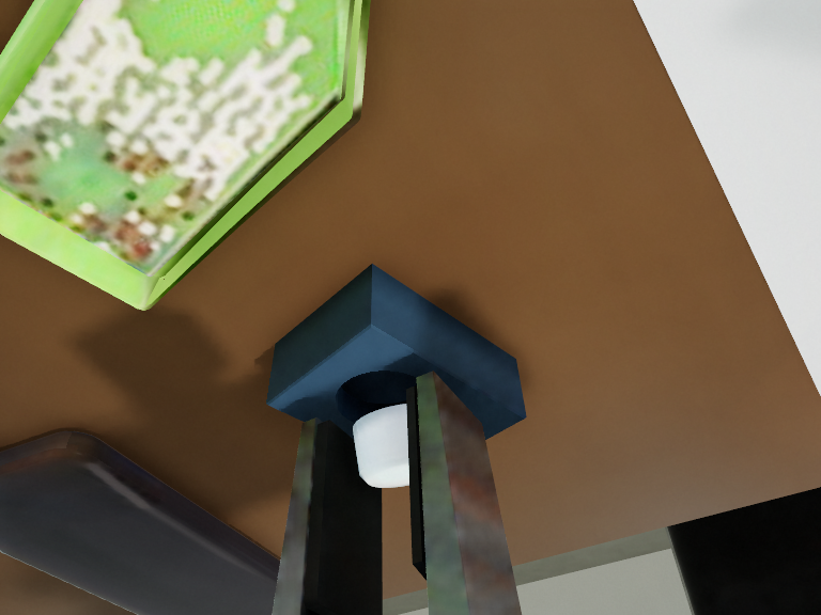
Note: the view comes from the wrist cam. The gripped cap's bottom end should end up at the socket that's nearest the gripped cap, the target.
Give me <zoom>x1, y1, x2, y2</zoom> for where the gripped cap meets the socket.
<zoom>280, 300, 520, 540</zoom>
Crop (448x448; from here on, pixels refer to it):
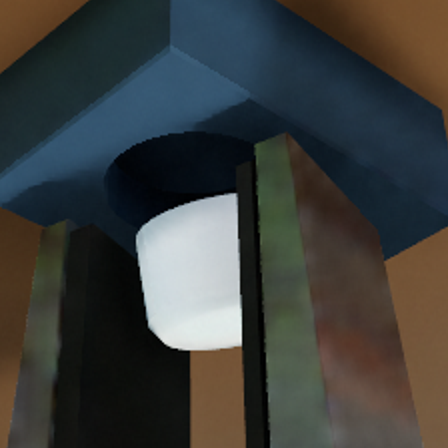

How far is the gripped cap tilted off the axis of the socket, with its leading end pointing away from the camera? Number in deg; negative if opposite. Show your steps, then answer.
If it were straight, the gripped cap would be seen about 56° from end-on
It's seen about 71° from end-on
Its back end leans 71 - 56 = 15° away from the camera, so its leading end points towards the camera
Final answer: -15

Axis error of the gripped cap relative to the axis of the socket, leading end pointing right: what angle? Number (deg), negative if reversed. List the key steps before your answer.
Leading end at [221, 226]
10 mm back along its center line: [235, 302]
If it were straight, that would be at [223, 295]
The difference has a component of 13.0 px right
At about 8.19 px/mm, that's 13.0 / 8.19 = 1.6 mm
Its back end leans asin(1.6 / 10) = 9° that way, so its leading end points left
Final answer: -9
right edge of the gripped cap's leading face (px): [306, 212]
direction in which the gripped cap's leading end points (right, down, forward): [-0.18, -0.86, 0.48]
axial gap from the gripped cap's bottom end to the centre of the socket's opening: 6.2 mm
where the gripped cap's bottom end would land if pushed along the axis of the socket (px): [221, 186]
